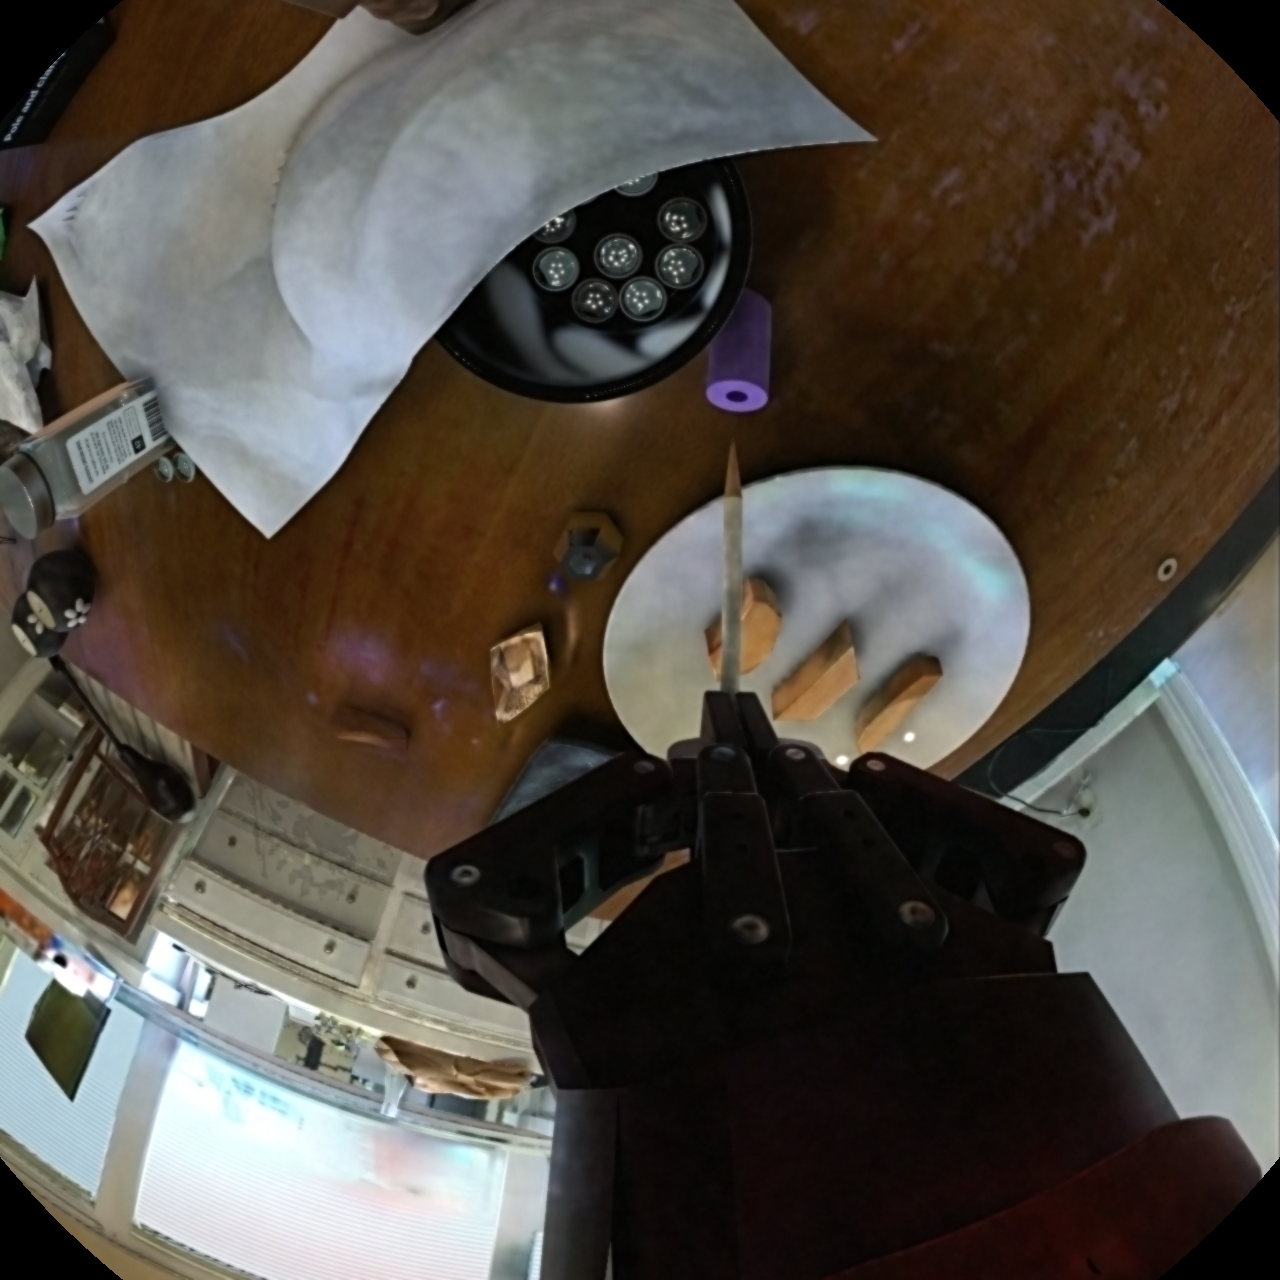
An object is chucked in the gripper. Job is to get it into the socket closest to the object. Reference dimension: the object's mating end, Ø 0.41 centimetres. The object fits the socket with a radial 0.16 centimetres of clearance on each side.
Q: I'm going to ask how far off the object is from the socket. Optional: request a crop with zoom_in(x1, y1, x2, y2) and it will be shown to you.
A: zoom_in(620, 340, 800, 520)
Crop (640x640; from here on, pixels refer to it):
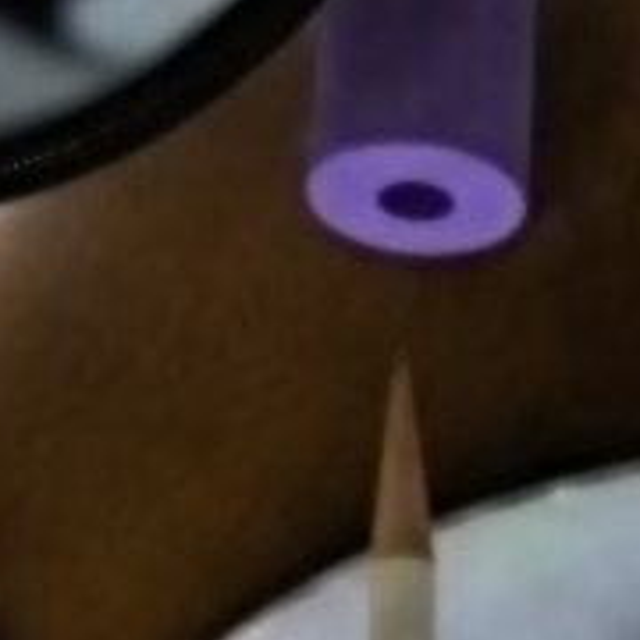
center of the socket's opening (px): (416, 201)
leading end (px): (400, 348)
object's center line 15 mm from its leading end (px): (401, 503)
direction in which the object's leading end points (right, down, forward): [0.04, -1.00, 0.05]
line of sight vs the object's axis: 67°
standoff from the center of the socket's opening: 16.4 mm
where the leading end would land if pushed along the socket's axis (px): (412, 194)

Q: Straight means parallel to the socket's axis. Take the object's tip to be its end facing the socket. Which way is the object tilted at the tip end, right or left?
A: Left

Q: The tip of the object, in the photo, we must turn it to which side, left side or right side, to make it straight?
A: right

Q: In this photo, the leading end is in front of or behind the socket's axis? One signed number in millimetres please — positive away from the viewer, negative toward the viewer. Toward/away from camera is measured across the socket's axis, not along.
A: -1.2

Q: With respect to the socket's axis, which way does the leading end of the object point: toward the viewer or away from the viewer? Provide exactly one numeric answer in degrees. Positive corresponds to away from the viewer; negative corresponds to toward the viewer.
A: -3

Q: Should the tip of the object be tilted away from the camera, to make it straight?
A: Yes

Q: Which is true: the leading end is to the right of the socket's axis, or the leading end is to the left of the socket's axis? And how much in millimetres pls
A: 0.4 mm left
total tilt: 6°
